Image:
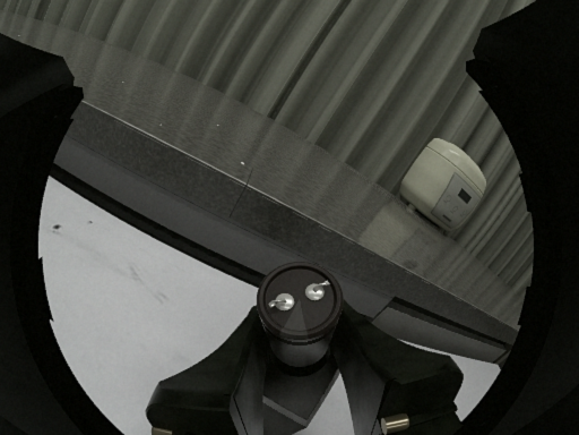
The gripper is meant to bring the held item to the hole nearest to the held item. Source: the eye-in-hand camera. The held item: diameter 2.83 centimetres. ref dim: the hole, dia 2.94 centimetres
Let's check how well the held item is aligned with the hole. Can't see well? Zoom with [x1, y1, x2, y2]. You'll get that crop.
[210, 190, 420, 400]
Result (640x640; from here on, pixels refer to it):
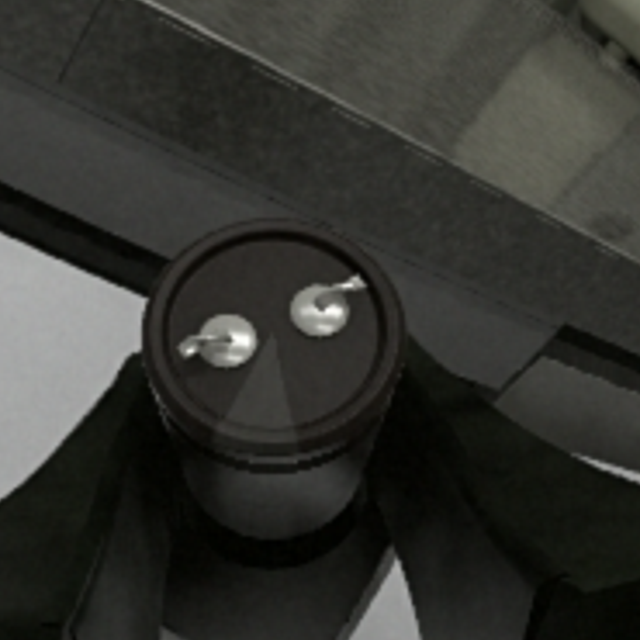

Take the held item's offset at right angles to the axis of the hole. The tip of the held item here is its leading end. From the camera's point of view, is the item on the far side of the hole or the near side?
The far side

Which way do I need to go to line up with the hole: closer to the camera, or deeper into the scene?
Closer to the camera.

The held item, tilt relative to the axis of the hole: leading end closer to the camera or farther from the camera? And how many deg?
Farther, 8.7°

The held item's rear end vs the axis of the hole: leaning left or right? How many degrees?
Right, 1.1°
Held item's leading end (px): (273, 454)
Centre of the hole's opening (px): (273, 483)
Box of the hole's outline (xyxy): [180, 404, 366, 569]
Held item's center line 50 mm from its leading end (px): (273, 321)
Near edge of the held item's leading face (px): (278, 540)
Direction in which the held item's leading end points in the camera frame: [0.03, 0.67, 0.74]
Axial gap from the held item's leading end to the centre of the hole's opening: 2.5 mm
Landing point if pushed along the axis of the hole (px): (273, 461)
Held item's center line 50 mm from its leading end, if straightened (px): (260, 262)
